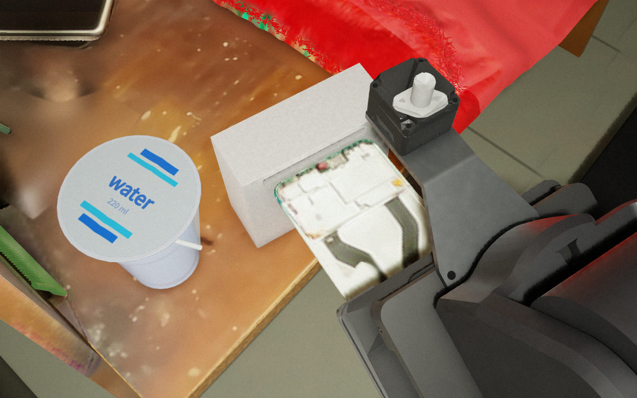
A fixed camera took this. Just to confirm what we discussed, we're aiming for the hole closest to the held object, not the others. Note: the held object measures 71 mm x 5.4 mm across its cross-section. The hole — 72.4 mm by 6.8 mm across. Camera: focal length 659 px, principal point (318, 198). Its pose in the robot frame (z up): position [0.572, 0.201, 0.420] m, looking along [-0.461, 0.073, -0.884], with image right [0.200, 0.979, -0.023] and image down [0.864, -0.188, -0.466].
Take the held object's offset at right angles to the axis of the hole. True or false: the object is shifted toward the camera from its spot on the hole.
False
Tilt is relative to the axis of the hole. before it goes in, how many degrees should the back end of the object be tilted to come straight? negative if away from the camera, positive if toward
-4°
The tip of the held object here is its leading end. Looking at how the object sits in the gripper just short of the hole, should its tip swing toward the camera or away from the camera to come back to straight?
Its tip should swing 4° toward the camera.
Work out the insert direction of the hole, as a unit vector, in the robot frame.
[-0.94, -0.33, 0.00]
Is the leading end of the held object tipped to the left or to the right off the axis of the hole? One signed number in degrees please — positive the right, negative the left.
-2
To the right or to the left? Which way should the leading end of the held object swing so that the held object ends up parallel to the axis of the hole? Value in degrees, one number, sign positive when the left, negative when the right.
-2
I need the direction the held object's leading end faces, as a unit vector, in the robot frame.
[-0.94, -0.34, -0.07]
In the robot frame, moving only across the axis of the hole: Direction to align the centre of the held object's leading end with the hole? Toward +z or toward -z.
+z
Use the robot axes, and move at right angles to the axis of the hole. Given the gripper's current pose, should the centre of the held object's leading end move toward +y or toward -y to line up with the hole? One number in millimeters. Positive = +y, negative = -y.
-2.0
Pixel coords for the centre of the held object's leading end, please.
(320, 162)
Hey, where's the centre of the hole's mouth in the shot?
(315, 155)
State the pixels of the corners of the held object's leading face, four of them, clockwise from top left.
(274, 184), (363, 136), (363, 141), (275, 189)
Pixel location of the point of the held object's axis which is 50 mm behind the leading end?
(365, 222)
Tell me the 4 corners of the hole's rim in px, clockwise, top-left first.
(262, 180), (367, 125), (366, 131), (263, 186)
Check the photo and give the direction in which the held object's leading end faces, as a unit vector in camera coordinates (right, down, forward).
[-0.52, -0.71, 0.47]
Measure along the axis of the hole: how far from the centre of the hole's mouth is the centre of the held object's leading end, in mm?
1.0 mm
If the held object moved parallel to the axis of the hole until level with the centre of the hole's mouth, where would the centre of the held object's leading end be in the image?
(319, 161)
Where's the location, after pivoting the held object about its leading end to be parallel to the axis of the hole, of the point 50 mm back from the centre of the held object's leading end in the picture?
(365, 225)
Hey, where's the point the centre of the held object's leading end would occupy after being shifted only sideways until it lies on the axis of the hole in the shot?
(316, 156)
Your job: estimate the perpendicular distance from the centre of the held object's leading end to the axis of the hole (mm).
9.0 mm
